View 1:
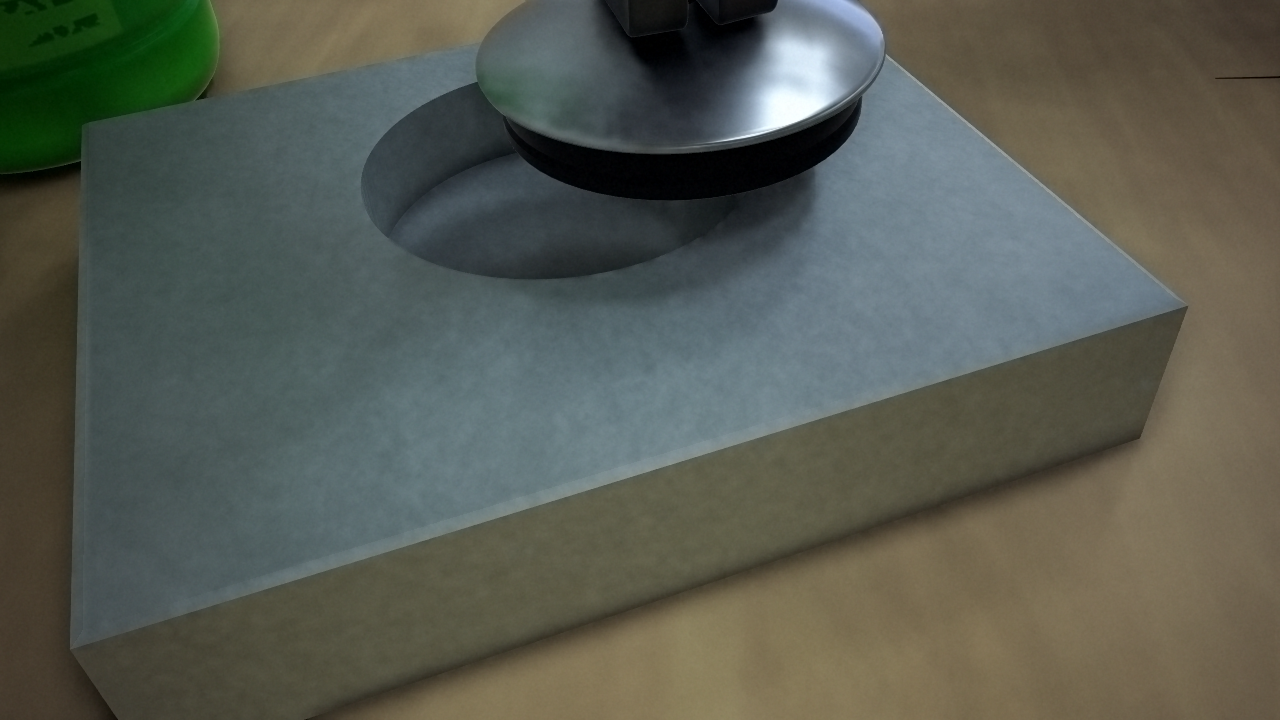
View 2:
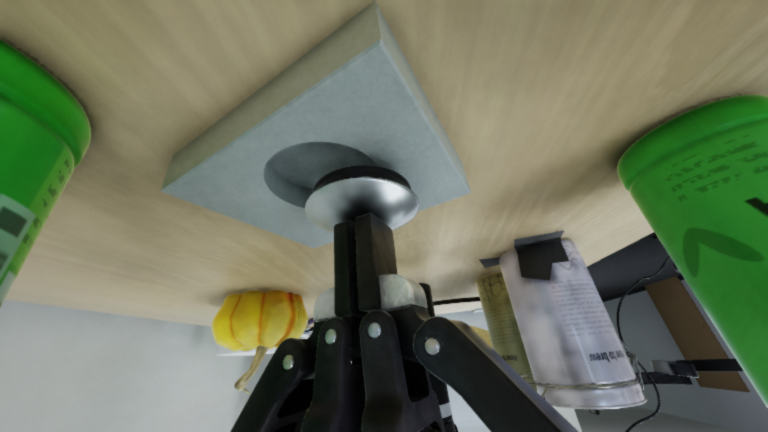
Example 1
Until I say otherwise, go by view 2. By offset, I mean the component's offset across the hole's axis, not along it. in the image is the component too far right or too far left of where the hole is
too far right

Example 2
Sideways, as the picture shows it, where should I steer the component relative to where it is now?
Further left
